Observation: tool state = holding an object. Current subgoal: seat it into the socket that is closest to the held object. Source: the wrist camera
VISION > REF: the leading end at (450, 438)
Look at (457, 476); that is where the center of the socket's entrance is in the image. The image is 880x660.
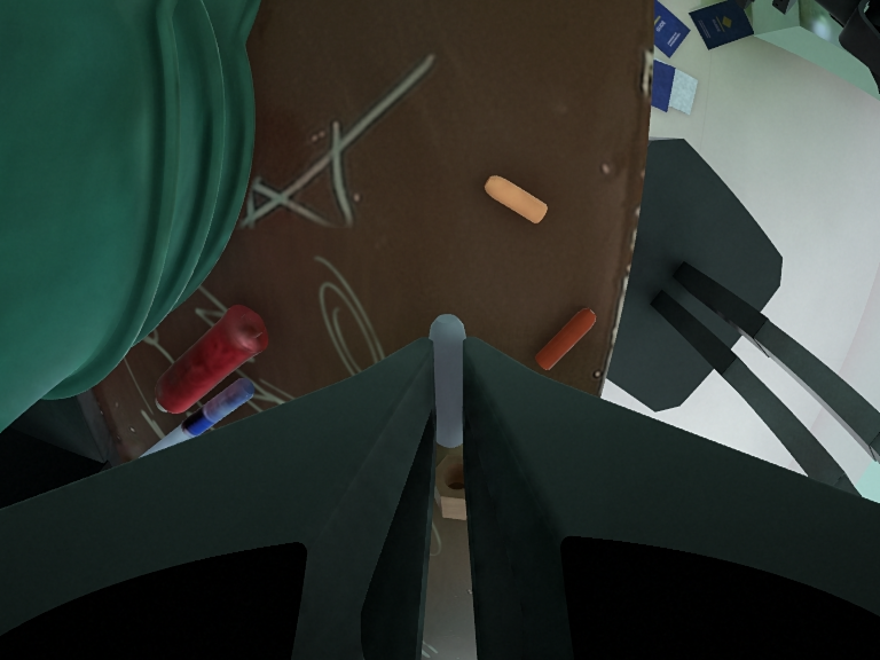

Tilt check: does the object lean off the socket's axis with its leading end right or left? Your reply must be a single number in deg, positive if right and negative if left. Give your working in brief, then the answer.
Leading end at (450, 438)
20 mm back along its center line: (448, 357)
If it were straight, that would be at (449, 390)
The difference has a component of 1.3 px left
At about 5.69 px/mm, that's 1.3 / 5.69 = 0.2 mm
Its tail end leans asin(0.2 / 20) = 1° that way, so its leading end points right
Answer: 1
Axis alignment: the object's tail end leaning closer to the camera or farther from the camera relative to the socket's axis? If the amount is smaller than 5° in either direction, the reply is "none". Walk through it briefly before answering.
If it were straight, the object would be seen about 24° from end-on
It's seen about 47° from end-on
Its tail end leans 47 - 24 = 23° farther from the camera, so its leading end points closer to the camera
Answer: farther
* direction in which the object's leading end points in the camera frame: [0.04, 0.88, 0.47]
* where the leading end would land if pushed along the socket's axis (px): (451, 477)
